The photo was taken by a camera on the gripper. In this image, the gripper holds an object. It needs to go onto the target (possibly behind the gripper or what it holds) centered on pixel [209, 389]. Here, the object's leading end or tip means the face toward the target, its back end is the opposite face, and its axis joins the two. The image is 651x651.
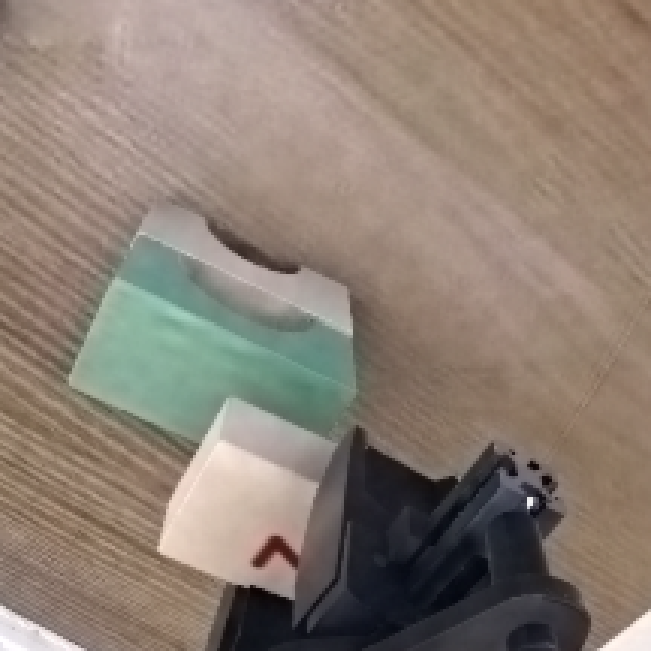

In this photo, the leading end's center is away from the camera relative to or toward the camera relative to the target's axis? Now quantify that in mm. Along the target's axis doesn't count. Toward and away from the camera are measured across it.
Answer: 5 mm away

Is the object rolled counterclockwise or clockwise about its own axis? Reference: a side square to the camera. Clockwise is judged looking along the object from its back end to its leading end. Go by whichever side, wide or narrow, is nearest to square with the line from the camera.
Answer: clockwise

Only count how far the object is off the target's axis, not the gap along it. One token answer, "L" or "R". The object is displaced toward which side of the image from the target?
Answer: R

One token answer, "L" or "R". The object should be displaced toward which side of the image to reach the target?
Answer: L

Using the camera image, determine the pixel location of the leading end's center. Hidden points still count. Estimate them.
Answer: (337, 511)

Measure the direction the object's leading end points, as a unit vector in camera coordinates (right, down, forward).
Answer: [-0.05, -0.54, 0.84]

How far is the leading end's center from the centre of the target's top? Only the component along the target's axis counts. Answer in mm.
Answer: 36 mm

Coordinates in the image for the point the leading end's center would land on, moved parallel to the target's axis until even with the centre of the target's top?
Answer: (329, 413)
